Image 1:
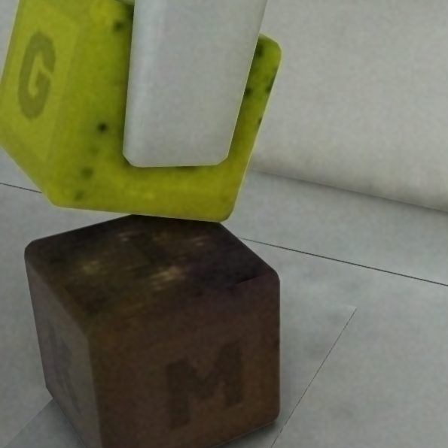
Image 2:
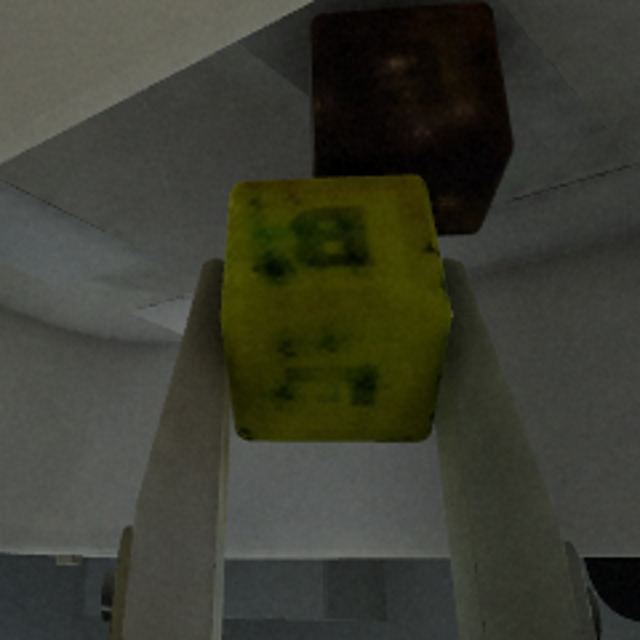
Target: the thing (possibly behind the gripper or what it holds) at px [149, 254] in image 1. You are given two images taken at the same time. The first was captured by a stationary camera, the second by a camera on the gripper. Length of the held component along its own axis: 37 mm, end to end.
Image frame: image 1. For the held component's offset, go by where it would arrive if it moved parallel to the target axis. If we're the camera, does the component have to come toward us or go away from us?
toward us
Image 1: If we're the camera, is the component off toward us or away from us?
away from us
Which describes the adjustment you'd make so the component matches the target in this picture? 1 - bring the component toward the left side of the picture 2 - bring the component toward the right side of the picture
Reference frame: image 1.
2
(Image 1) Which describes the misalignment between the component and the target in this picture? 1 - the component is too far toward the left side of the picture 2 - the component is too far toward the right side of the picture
1
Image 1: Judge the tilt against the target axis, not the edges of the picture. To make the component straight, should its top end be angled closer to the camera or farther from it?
It should be angled closer to the camera.
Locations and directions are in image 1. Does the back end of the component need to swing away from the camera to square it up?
No
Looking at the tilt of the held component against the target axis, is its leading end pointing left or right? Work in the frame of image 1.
left
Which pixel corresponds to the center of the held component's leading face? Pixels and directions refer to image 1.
(108, 182)
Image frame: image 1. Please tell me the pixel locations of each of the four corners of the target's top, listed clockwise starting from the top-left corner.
(21, 238), (192, 194), (280, 270), (93, 331)
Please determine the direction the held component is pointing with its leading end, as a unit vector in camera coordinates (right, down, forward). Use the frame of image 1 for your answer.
[-0.33, 0.90, 0.27]
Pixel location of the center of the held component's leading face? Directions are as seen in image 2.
(325, 242)
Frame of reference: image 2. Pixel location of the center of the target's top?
(405, 203)
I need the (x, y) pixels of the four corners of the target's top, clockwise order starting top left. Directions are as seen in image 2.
(319, 162), (515, 153), (478, 238), (318, 243)
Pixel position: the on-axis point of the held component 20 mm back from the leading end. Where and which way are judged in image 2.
(329, 316)
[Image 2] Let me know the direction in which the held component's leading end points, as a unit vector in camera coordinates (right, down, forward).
[0.08, -0.71, 0.70]
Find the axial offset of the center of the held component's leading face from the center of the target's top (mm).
8.0
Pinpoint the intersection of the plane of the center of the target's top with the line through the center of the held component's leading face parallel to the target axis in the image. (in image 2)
(324, 207)
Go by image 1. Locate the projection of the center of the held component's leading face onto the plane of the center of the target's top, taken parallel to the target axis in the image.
(112, 218)
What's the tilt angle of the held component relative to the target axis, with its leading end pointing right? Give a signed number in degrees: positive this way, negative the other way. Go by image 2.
-1
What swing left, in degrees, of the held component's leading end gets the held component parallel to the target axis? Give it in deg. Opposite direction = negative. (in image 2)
-1
